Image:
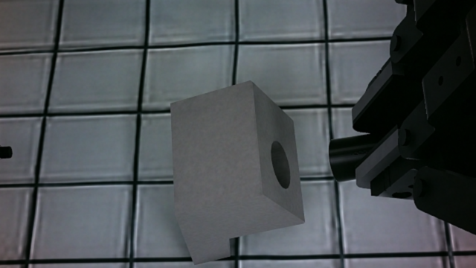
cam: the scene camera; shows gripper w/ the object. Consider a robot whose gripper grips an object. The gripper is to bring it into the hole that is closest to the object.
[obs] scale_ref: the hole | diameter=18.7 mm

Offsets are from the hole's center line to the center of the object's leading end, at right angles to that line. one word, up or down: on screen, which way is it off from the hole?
down
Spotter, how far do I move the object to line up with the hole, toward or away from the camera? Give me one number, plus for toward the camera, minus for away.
-3.7 mm
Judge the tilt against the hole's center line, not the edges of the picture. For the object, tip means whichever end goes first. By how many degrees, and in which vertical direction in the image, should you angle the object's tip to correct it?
4° down
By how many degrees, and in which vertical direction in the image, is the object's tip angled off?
4° up
